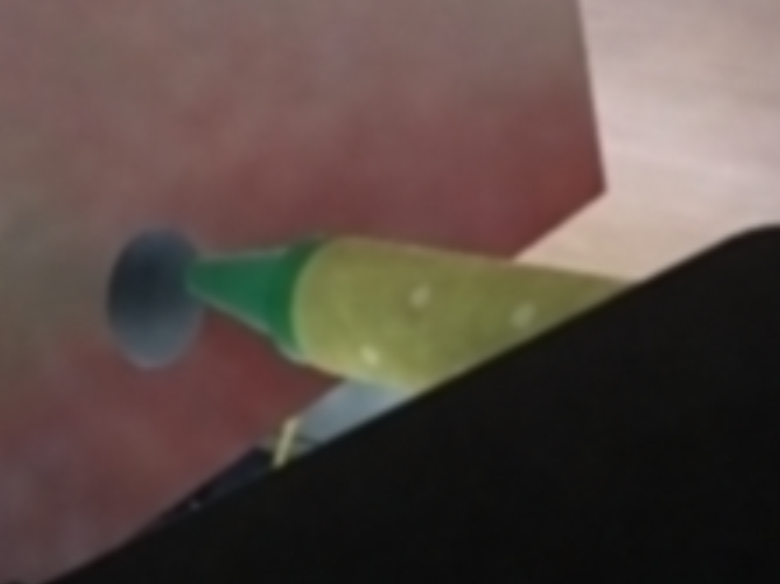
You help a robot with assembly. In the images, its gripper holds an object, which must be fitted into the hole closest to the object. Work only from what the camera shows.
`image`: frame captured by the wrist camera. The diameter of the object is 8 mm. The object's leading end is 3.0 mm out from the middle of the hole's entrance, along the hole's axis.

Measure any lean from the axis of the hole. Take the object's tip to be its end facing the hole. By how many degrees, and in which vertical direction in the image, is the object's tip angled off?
4° up
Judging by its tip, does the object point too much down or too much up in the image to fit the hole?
up
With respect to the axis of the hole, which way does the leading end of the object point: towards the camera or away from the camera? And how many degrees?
Away, 8°
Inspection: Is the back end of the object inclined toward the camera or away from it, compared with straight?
The back end is inclined 8° toward the camera.
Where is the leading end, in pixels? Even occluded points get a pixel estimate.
(194, 275)
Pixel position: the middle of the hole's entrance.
(158, 297)
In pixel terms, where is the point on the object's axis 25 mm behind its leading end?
(484, 332)
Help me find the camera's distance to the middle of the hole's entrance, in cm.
10.9 cm
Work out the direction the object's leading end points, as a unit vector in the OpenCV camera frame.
[-0.67, -0.10, 0.74]
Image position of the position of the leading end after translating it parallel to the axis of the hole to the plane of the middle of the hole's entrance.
(160, 272)
